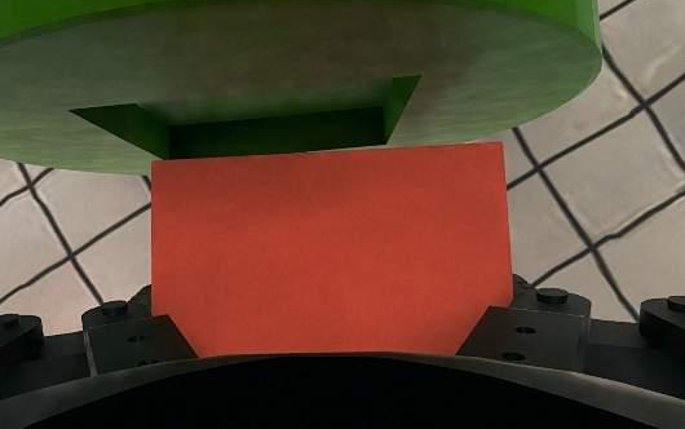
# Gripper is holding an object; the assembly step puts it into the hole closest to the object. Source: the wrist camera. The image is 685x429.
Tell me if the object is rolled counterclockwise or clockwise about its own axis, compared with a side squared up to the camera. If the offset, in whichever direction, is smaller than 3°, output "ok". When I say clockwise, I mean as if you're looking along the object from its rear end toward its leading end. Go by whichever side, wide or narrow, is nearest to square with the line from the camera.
ok
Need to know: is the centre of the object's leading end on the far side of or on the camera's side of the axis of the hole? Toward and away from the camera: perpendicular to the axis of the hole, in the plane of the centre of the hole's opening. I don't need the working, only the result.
camera's side
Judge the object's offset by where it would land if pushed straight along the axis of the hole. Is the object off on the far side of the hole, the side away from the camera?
No
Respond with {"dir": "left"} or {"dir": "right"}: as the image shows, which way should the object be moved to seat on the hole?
{"dir": "left"}
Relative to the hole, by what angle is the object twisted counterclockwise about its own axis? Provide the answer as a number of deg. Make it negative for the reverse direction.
-1
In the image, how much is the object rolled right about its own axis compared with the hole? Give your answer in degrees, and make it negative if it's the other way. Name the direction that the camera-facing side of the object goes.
1
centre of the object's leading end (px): (321, 175)
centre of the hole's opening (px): (261, 131)
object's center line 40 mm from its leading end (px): (328, 332)
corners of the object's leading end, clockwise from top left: (148, 159), (503, 139), (433, 185), (215, 196)
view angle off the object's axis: 82°
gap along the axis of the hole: 14 mm
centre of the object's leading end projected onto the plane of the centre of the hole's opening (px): (318, 122)
